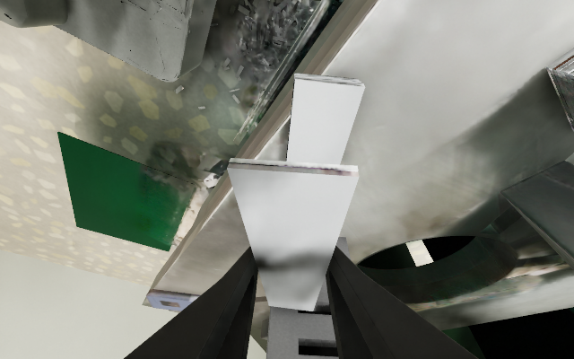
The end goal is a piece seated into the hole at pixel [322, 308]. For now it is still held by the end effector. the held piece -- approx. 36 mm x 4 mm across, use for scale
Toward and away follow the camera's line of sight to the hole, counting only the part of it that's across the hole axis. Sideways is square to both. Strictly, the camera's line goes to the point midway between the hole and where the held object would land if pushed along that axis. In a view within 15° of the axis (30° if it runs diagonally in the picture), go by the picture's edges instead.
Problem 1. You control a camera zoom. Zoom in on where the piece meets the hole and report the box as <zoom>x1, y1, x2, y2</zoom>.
<zoom>170, 139, 390, 359</zoom>
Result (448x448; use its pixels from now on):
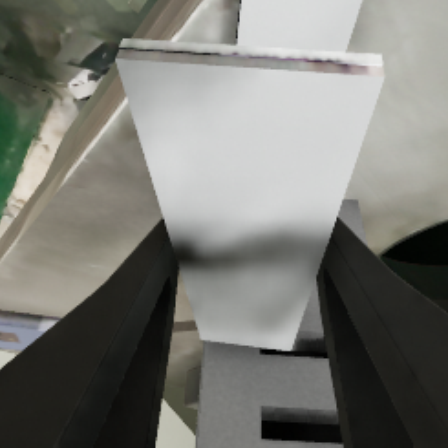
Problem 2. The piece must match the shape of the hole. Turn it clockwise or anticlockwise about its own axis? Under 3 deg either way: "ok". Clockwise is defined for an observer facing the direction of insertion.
anticlockwise
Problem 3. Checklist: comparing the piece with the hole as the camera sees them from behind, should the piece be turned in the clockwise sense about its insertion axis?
No
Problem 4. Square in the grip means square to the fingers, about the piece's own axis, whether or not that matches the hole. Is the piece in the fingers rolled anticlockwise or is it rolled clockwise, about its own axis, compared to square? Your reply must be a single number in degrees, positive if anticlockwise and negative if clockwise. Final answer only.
-6
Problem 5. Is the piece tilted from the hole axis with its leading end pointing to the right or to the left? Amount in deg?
3 deg right
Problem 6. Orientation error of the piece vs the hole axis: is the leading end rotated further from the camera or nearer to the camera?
further
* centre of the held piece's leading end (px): [245, 339]
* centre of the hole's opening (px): [310, 344]
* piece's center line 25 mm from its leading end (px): [245, 322]
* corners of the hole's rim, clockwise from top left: [259, 328], [358, 334], [362, 360], [260, 354]
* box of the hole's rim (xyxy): [259, 328, 362, 360]
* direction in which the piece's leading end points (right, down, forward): [0.01, 0.70, 0.71]
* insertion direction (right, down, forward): [-0.08, 0.75, 0.66]
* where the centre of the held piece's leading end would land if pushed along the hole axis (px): [245, 341]
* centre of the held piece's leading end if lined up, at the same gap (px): [311, 342]
